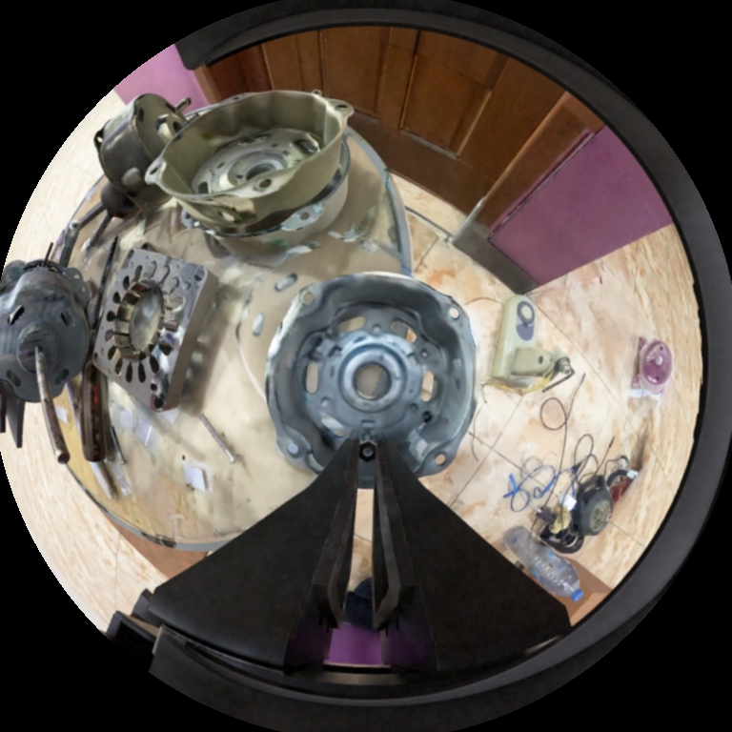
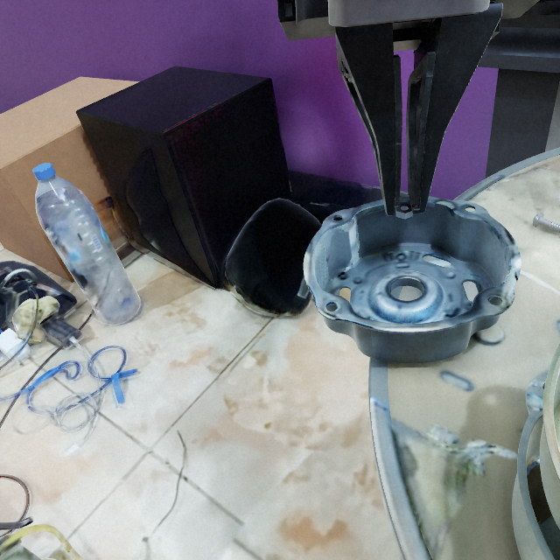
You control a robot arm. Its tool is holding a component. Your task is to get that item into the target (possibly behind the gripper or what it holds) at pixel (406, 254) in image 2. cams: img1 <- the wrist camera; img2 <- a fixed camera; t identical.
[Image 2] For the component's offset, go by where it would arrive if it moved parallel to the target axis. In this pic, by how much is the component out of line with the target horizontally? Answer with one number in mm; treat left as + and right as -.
+1 mm

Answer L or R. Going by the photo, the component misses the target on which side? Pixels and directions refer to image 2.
L

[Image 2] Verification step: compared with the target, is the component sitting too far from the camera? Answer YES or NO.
YES

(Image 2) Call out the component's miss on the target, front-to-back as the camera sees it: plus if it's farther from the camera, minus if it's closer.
+27 mm
